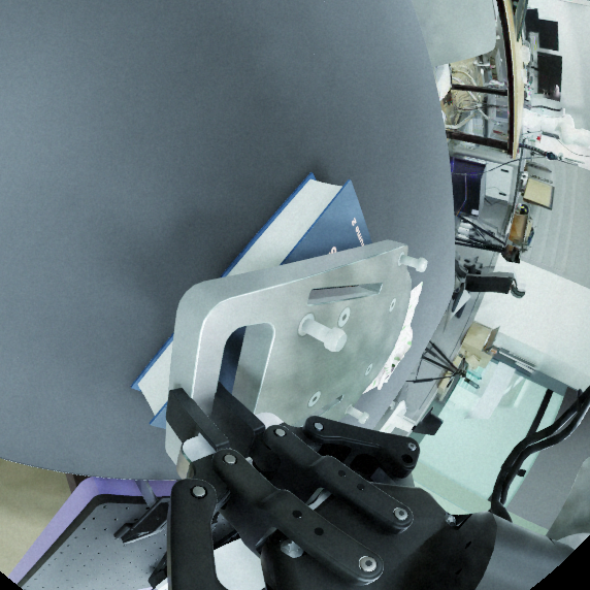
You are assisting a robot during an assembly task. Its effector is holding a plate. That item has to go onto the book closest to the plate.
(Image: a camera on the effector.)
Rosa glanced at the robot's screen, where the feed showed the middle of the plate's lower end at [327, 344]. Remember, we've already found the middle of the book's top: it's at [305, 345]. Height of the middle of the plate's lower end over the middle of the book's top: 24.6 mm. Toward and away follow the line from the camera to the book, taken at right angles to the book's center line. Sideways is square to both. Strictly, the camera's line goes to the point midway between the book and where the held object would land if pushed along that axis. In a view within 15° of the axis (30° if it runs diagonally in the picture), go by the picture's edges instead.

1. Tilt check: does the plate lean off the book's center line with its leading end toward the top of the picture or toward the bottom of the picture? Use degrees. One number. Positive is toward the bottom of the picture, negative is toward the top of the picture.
4
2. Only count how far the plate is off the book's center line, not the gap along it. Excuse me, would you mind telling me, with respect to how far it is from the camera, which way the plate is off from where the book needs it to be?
Too near the camera
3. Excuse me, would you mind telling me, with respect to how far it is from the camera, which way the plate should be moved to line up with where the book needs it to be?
Farther from the camera
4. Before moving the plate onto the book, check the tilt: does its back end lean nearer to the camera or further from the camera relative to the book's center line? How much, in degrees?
1 degree further
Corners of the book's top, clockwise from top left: [350, 179], [387, 291], [270, 446], [149, 425]
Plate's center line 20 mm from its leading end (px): [347, 354]
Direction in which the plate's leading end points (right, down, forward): [-0.70, -0.26, 0.67]
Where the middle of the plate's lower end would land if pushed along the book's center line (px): [306, 330]
